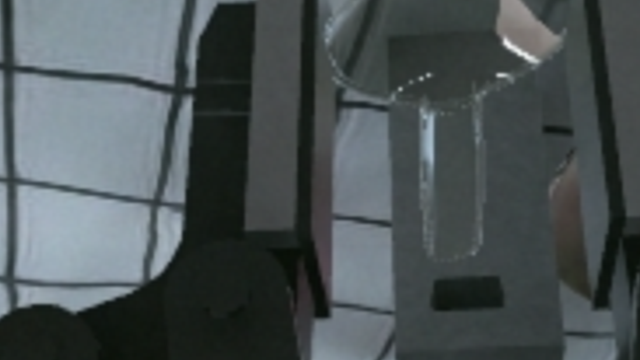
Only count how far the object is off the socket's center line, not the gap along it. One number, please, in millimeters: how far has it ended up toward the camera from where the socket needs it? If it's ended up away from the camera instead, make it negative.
-5.8 mm

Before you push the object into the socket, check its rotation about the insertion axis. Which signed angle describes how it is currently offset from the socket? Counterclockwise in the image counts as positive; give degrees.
+8°

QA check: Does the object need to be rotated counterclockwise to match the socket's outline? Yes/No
No

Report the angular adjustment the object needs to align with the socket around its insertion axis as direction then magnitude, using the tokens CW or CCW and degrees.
CW 8

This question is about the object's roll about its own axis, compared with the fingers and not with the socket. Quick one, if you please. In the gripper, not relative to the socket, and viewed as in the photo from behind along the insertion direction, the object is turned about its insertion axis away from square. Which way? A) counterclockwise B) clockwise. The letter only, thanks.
A

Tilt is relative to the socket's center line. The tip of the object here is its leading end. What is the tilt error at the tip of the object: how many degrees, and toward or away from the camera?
15° away from the camera

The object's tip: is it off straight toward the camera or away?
Away, by 15°.

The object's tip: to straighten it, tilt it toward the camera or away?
Toward, by 15°.

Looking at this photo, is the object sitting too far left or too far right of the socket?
It's sitting too far left.

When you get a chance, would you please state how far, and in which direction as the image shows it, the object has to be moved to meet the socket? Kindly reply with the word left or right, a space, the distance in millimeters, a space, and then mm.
right 2.6 mm
